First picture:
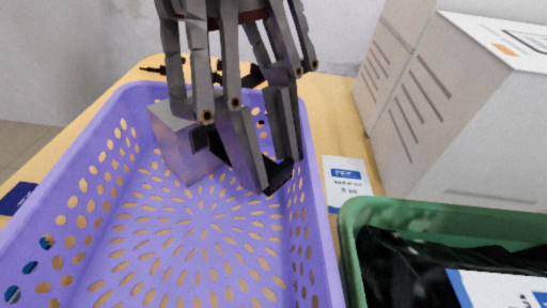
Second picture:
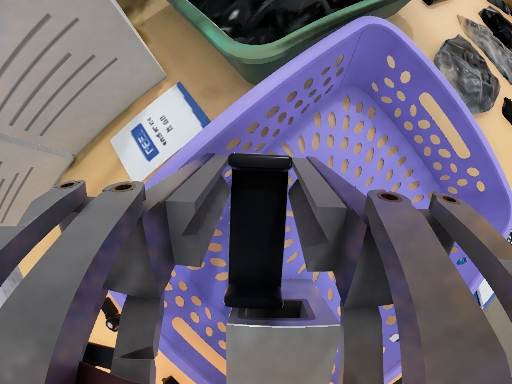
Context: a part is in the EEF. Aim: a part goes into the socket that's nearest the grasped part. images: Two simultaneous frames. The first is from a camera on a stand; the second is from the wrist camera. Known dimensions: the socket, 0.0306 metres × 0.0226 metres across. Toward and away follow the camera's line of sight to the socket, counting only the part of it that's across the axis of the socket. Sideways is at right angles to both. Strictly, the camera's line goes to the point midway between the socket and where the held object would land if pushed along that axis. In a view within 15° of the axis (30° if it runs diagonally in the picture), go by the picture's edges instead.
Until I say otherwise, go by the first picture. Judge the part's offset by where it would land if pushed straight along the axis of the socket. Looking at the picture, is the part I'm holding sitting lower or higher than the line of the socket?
higher

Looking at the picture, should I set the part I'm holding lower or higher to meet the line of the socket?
lower

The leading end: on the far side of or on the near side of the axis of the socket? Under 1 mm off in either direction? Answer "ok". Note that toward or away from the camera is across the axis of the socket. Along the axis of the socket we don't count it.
far side

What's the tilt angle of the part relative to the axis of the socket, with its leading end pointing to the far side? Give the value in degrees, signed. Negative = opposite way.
4.1

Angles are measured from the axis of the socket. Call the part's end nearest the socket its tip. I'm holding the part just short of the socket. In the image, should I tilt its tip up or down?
Up

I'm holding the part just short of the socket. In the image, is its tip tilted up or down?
Down

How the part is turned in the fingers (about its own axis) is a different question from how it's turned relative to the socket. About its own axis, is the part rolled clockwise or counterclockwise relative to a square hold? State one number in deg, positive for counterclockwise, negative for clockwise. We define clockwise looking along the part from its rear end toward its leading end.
0.5

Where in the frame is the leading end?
[220, 135]

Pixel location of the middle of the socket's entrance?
[208, 134]

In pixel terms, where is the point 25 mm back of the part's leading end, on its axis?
[238, 147]

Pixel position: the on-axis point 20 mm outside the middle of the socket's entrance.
[223, 146]

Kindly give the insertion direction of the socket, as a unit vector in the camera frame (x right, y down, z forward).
[-0.73, -0.54, 0.42]

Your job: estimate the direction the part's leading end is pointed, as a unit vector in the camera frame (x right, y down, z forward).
[-0.73, -0.48, 0.48]

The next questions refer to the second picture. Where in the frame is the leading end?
[253, 300]

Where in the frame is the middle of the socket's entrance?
[275, 308]

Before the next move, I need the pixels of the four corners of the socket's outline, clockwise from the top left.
[247, 299], [301, 300], [309, 318], [244, 316]

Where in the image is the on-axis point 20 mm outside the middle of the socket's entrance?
[278, 272]

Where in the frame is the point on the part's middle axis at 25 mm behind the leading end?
[255, 257]

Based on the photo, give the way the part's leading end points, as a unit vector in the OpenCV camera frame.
[-0.05, 1.00, 0.03]

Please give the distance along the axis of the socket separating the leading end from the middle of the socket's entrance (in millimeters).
1.4

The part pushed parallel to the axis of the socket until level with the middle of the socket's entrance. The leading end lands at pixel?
[253, 302]

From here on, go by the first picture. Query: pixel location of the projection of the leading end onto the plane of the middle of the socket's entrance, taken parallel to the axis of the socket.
[219, 134]

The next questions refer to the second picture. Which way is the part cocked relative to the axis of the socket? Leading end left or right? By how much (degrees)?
0.5° left
